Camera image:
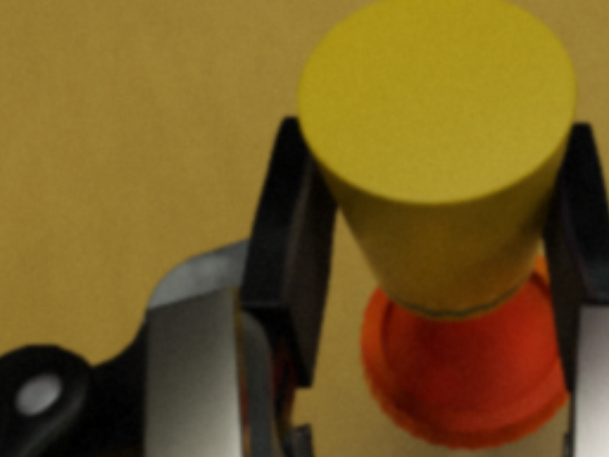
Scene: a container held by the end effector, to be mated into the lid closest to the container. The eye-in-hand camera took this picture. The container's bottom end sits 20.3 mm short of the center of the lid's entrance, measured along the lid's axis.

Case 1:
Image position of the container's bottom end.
(453, 242)
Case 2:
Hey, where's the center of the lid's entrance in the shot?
(471, 323)
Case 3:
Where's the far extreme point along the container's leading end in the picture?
(447, 172)
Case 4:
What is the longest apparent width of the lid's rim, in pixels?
179
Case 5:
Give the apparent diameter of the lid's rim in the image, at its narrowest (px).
156
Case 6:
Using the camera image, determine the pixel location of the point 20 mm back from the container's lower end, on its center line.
(447, 189)
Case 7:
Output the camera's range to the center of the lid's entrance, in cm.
16.6 cm
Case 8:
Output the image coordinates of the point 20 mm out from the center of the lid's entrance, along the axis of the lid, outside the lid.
(468, 271)
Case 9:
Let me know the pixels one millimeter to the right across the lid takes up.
4.6
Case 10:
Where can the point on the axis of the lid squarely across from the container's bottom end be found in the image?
(468, 270)
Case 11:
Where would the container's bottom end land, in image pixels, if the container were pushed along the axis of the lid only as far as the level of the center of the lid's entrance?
(458, 296)
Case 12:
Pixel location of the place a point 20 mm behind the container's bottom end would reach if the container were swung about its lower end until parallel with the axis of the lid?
(447, 178)
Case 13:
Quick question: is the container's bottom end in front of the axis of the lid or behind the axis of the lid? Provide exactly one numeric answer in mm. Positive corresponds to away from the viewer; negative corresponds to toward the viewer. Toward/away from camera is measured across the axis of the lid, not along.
7.1
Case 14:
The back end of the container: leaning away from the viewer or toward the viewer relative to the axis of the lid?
toward
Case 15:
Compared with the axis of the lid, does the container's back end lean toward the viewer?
yes
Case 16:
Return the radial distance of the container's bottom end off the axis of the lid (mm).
7.6
